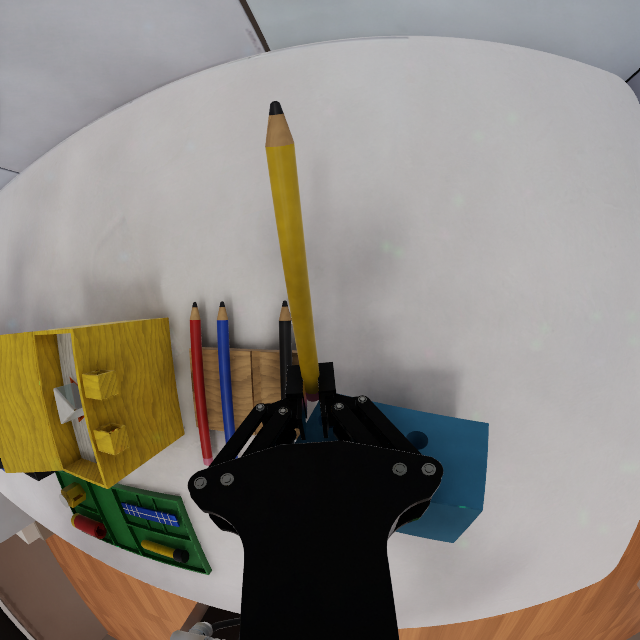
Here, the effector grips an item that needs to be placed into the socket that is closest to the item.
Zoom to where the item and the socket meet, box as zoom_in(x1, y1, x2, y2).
zoom_in(260, 340, 370, 450)
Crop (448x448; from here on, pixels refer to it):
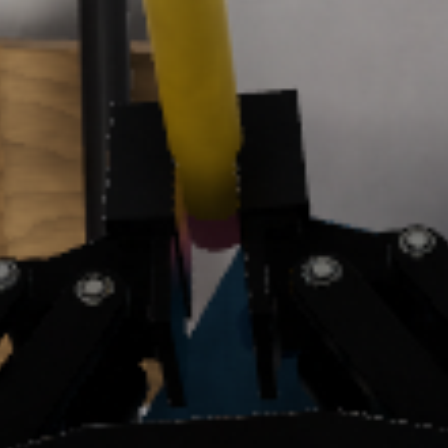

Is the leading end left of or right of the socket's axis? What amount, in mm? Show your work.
Leading end at [218, 226], socket at [280, 324]
Gap along the axis ≈ 16.9 mm
Pushed straight in, it lands at [230, 311]
Its miss has a component of 48.8 px left
Scale that way ≈ 7.54 px/mm
Offset = 48.8 / 7.54 = 6.5 mm
Answer: 6.5 mm left

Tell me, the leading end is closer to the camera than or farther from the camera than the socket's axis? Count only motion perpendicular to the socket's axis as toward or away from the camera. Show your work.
Leading end at [218, 226], socket at [280, 324]
Gap along the axis ≈ 16.9 mm
Pushed straight in, it lands at [230, 311]
Its miss has a component of 18.1 px farther from the camera
Scale that way ≈ 5.74 px/mm
Offset = 18.1 / 5.74 = 3.2 mm
Answer: farther

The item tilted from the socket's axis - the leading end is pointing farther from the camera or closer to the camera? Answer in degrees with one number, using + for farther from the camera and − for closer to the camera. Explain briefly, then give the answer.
If it were straight, the item would be seen about 44° from end-on
It's seen about 35° from end-on
Its tail end leans 44 - 35 = 9° closer to the camera, so its leading end points farther from the camera
Answer: +9

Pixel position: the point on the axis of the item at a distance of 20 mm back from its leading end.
[203, 124]

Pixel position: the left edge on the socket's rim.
[235, 329]

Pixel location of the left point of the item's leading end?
[184, 230]

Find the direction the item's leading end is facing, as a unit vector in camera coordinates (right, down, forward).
[0.07, 0.75, 0.65]

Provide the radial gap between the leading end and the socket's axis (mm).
7.2
